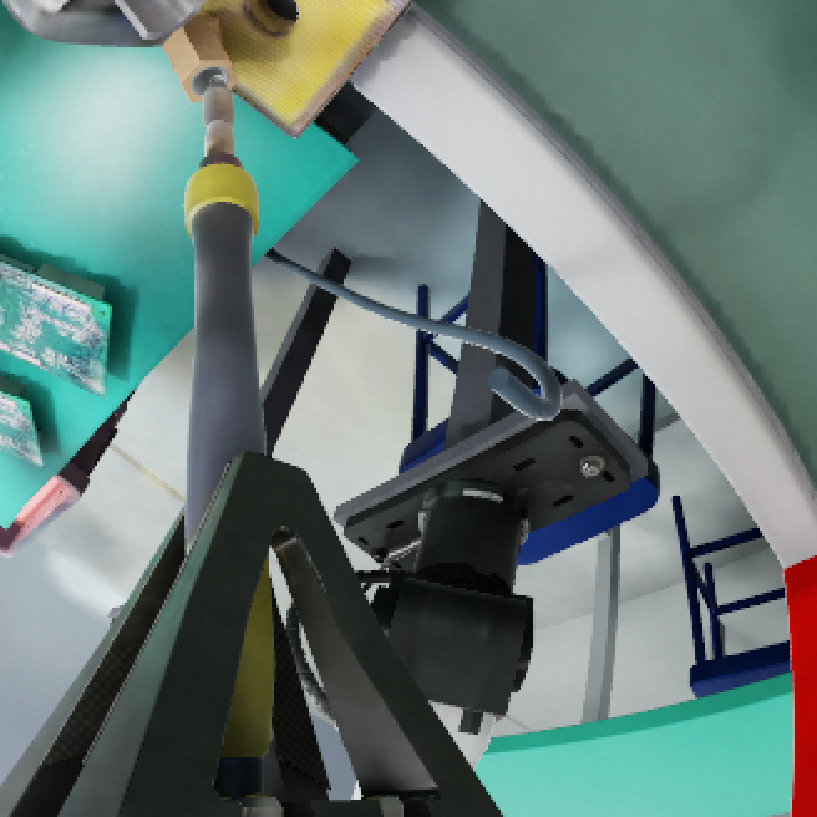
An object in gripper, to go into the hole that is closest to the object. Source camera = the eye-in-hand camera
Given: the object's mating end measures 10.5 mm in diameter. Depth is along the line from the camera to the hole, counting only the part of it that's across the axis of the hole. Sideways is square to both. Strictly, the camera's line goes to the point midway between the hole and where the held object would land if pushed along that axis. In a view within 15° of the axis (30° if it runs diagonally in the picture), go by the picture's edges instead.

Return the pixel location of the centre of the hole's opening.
(210, 81)

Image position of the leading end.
(217, 77)

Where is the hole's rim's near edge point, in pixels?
(203, 70)

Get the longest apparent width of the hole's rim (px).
35 px

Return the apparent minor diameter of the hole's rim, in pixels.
25 px

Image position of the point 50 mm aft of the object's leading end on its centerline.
(219, 153)

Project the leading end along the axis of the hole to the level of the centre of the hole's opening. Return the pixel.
(216, 75)

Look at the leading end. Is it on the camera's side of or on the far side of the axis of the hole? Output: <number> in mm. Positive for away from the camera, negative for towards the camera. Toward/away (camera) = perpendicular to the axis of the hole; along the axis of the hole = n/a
-1

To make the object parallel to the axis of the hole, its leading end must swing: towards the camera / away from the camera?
towards

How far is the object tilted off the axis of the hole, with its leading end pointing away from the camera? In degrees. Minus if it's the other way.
17.5

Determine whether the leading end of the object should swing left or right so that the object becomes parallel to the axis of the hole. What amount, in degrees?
left, 11.7°

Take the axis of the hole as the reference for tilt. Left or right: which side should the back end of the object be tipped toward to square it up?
Right

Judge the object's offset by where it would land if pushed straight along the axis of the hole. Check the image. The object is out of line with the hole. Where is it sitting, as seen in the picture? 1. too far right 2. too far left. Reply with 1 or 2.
1

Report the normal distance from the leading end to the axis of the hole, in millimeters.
3 mm
